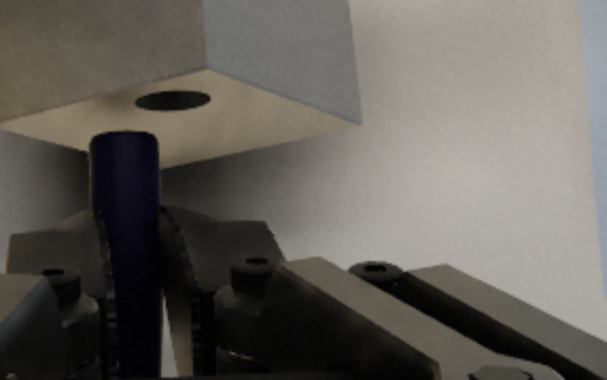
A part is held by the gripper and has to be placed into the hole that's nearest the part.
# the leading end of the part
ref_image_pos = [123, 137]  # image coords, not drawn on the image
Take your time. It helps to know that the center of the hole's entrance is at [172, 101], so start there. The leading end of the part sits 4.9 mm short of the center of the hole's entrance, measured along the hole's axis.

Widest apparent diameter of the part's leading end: 70 px
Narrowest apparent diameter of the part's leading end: 16 px
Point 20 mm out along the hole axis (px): [181, 227]
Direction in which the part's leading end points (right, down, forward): [-0.03, -0.94, 0.35]
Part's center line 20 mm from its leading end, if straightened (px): [129, 265]
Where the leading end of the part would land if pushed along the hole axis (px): [121, 108]
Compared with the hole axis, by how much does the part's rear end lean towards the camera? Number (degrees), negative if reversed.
-1.2
